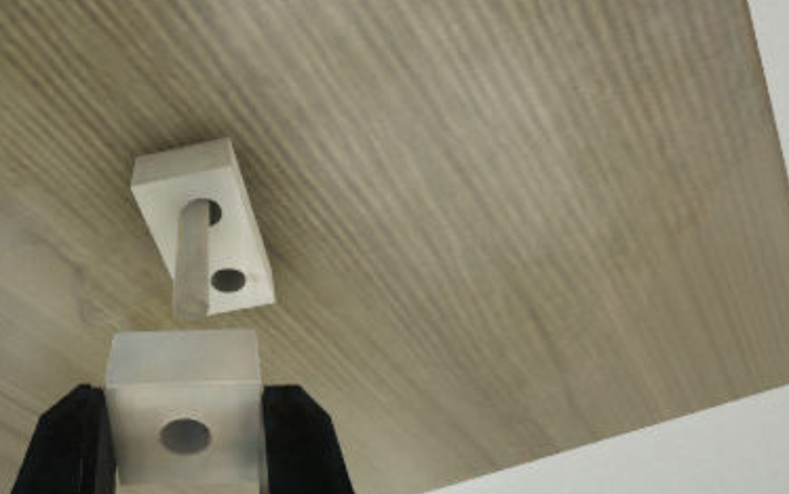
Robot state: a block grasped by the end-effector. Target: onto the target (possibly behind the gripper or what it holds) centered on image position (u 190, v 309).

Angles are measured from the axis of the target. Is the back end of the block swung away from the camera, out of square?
No

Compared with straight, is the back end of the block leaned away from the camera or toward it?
Toward the camera

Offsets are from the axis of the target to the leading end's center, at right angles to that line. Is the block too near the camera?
No

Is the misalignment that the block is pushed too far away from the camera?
Yes
